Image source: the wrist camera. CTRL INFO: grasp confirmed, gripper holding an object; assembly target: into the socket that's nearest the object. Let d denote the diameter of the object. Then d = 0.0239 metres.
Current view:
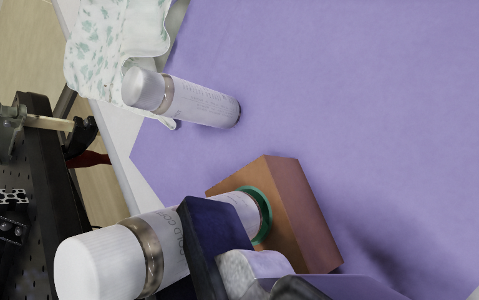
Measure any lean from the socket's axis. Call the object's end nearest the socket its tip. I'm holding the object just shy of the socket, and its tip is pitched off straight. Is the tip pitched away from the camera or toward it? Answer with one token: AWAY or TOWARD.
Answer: AWAY
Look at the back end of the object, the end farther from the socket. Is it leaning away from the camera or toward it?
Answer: Toward it
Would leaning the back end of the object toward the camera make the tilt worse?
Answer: Yes
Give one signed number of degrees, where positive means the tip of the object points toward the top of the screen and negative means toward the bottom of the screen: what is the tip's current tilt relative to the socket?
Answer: 7
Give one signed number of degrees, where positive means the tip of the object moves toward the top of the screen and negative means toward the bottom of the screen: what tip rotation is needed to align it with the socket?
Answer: -7
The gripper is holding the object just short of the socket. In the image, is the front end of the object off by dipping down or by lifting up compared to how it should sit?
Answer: up
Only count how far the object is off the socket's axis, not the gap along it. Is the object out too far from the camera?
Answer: No
